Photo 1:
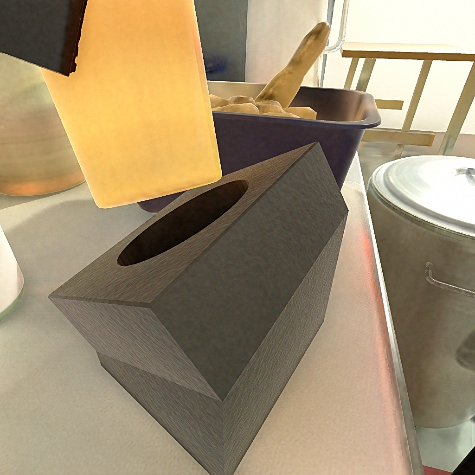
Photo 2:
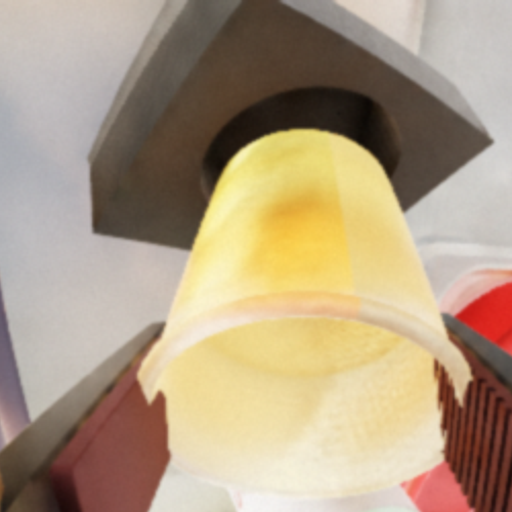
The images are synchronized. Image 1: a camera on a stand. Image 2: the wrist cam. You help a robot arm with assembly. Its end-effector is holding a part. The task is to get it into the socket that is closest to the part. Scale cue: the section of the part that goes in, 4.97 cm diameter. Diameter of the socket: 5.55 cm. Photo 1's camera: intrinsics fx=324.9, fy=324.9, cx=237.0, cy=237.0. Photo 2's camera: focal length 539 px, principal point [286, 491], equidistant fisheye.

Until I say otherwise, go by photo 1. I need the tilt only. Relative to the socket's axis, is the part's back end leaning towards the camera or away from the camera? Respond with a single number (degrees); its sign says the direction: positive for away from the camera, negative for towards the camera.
9
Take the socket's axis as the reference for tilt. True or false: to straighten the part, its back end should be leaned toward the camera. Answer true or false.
true
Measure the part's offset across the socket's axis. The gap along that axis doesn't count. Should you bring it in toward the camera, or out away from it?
In toward the camera
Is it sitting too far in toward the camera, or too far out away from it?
Too far out away from it
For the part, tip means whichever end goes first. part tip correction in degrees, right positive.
17
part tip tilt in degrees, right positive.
-17
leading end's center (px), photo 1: [162, 194]
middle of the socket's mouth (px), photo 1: [182, 218]
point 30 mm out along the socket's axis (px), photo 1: [135, 145]
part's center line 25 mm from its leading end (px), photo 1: [143, 125]
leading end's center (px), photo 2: [303, 202]
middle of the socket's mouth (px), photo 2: [303, 167]
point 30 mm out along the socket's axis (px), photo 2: [333, 248]
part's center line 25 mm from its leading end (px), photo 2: [304, 260]
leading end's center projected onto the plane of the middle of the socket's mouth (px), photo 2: [294, 175]
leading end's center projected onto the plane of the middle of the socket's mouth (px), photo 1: [179, 219]
